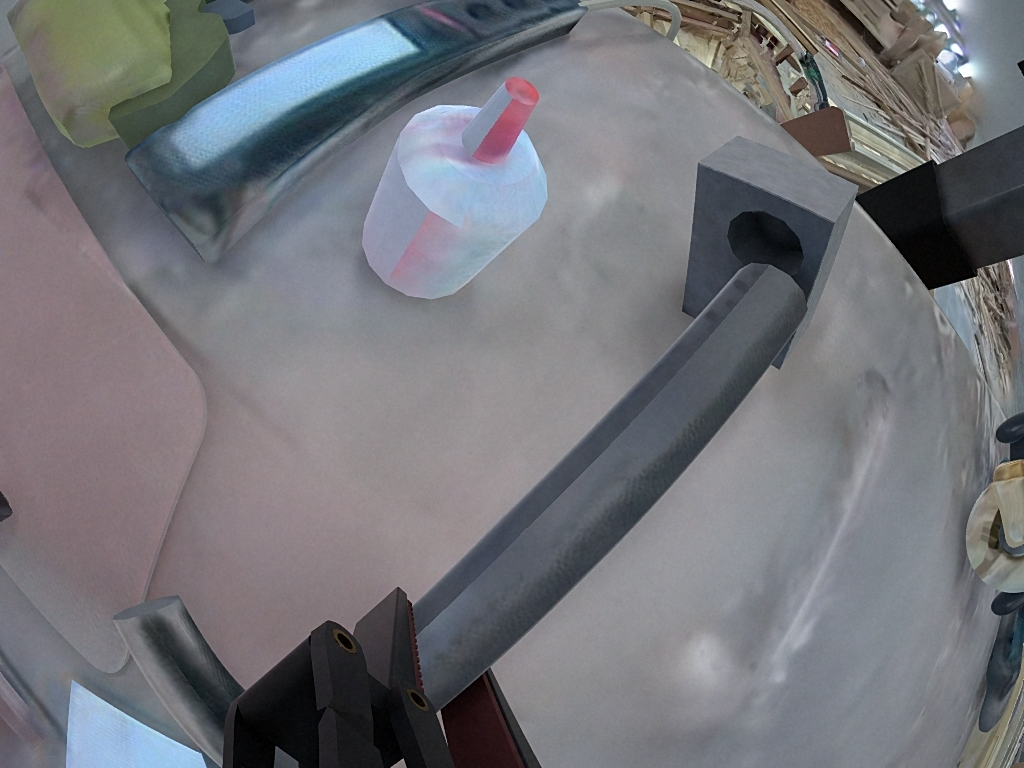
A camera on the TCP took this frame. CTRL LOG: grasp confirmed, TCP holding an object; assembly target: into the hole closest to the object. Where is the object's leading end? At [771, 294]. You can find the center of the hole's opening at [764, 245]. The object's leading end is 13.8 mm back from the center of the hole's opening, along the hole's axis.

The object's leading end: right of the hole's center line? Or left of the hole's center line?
Right

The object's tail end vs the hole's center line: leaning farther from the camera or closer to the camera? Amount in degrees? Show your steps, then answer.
If it were straight, the object would be seen about 42° from end-on
It's seen about 48° from end-on
Its tail end leans 48 - 42 = 6° farther from the camera, so its leading end points closer to the camera
=> 6° farther

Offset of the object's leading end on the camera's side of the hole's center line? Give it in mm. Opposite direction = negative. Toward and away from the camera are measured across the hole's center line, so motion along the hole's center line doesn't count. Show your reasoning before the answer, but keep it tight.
Leading end at [771, 294], hole at [764, 245]
Gap along the axis ≈ 13.8 mm
Pushed straight in, it lands at [782, 279]
Its miss has a component of 12.8 px farther from the camera
Scale that way ≈ 1.57 px/mm
Offset = 12.8 / 1.57 = 8.2 mm
=> -8.2
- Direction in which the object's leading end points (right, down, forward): [0.71, -0.66, 0.23]
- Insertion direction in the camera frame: [0.72, -0.62, 0.31]
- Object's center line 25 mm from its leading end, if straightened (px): [747, 324]
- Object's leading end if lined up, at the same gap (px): [752, 259]
